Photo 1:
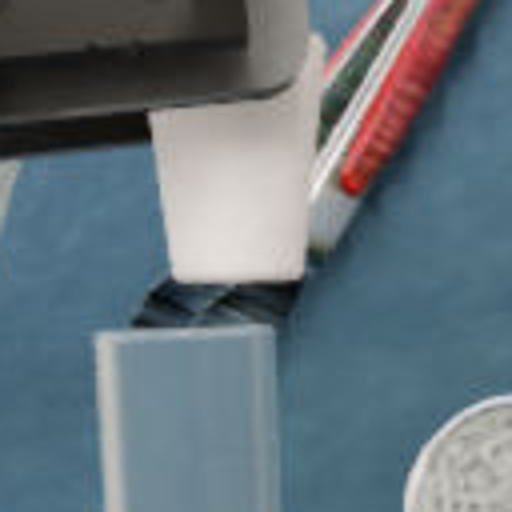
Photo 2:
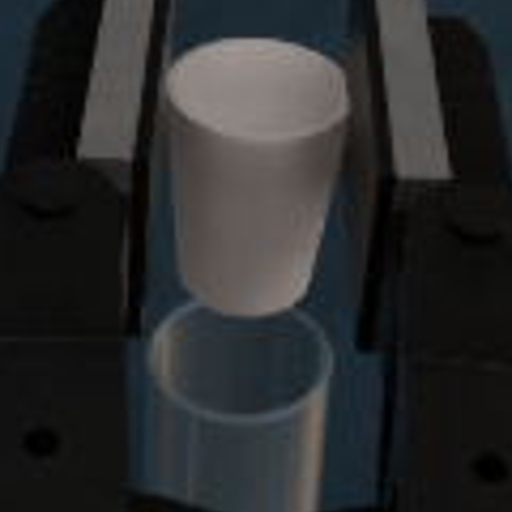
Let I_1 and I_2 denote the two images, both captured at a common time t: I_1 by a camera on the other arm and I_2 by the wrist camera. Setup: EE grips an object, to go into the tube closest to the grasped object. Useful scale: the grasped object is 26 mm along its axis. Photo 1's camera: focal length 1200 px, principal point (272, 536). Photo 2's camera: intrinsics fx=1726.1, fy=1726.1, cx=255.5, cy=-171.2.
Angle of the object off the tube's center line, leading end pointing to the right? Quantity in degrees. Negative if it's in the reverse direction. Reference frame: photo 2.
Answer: -1
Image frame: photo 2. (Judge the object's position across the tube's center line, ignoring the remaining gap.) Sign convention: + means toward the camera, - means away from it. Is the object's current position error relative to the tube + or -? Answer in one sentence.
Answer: The error is -.
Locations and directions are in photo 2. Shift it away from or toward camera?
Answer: Toward
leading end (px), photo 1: (238, 281)
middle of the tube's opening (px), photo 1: (184, 328)
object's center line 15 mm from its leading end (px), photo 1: (235, 146)
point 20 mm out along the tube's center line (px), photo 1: (175, 150)
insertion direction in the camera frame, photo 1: [0.04, 0.98, 0.17]
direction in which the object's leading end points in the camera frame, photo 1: [0.02, 0.98, 0.20]
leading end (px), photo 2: (243, 277)
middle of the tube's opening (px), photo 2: (239, 351)
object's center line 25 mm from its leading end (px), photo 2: (259, 93)
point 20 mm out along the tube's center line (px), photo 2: (248, 208)
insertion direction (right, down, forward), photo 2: [-0.05, 0.90, 0.42]
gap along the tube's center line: 5.2 mm
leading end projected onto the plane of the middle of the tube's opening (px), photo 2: (241, 312)
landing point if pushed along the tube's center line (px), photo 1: (240, 326)
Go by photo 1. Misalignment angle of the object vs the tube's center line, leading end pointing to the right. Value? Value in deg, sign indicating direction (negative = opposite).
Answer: -1
